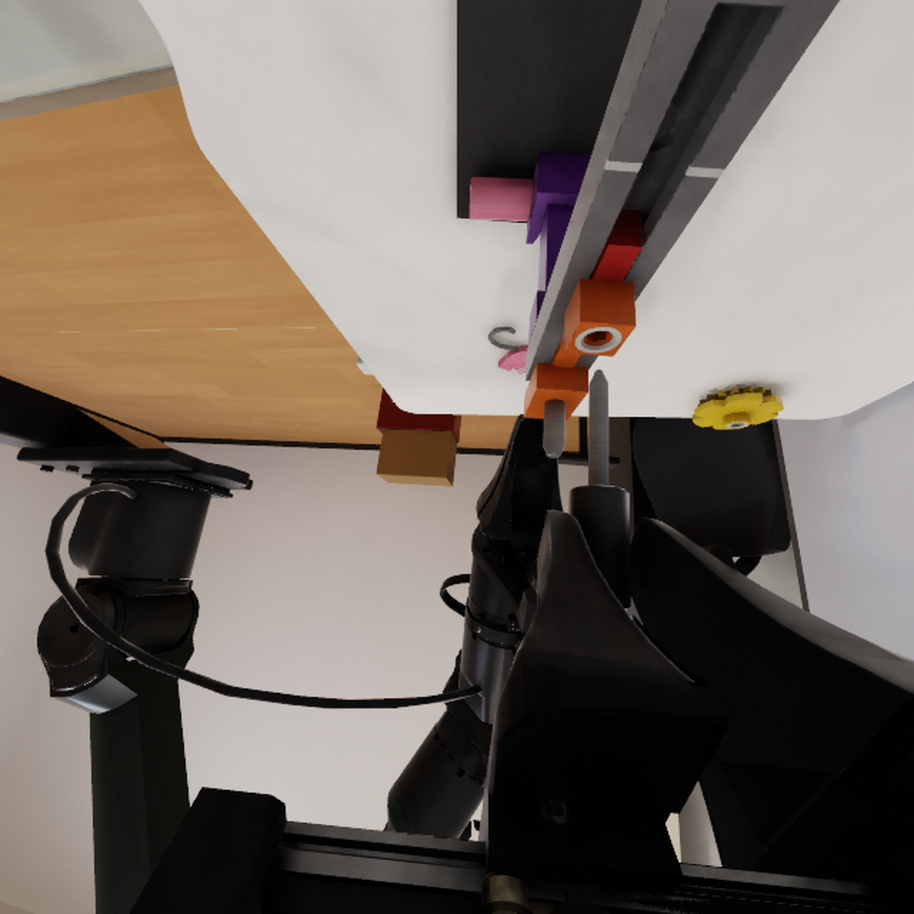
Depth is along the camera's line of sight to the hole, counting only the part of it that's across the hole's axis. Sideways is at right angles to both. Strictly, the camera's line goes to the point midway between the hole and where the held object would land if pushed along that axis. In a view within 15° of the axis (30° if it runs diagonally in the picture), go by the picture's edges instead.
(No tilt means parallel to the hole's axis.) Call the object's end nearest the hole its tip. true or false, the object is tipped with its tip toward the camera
true
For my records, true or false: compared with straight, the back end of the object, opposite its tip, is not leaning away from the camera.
False
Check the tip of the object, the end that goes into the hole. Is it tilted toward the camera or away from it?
Toward the camera
